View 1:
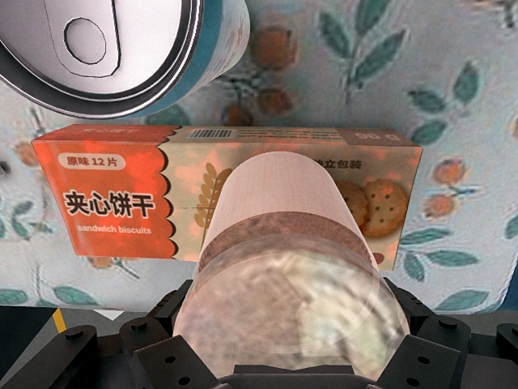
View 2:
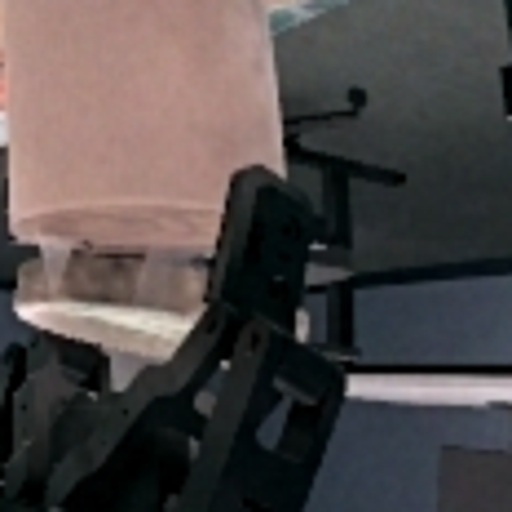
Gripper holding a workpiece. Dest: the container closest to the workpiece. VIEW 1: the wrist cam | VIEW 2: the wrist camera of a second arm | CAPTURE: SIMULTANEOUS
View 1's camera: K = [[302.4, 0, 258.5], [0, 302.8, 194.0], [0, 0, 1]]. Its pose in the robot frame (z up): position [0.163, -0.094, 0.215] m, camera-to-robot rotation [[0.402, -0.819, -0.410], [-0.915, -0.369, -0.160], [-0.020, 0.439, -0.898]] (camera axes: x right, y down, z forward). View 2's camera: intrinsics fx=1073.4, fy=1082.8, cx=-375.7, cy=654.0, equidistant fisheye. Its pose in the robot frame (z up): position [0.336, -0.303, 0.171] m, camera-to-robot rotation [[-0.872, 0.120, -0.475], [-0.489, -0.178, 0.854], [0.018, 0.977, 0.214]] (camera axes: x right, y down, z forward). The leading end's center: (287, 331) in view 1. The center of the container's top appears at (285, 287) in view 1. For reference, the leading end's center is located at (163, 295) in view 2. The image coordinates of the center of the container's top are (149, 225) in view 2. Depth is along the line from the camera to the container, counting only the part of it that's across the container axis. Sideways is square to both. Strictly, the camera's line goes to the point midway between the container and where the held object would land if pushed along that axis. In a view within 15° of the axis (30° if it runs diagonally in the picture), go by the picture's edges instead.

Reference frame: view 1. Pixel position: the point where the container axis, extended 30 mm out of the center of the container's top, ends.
(290, 351)

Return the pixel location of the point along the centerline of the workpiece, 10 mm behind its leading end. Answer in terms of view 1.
(289, 353)

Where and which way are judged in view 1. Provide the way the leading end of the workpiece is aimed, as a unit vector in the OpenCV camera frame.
[0.04, -0.30, 0.95]

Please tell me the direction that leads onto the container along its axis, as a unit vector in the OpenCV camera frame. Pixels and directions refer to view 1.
[0.02, -0.44, 0.90]

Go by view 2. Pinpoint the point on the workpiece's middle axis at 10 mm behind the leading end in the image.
(159, 331)

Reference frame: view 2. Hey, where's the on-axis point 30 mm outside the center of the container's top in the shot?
(152, 335)

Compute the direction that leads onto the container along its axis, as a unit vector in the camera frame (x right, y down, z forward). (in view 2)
[-0.02, -0.98, -0.21]

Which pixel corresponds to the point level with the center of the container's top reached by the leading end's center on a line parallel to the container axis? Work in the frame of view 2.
(161, 226)

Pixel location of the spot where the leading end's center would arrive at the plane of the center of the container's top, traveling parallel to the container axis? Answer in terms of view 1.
(285, 295)

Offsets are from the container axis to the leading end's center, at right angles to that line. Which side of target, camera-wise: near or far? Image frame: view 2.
Far.

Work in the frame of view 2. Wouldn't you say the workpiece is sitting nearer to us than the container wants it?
No

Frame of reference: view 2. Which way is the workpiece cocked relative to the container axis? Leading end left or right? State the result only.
right
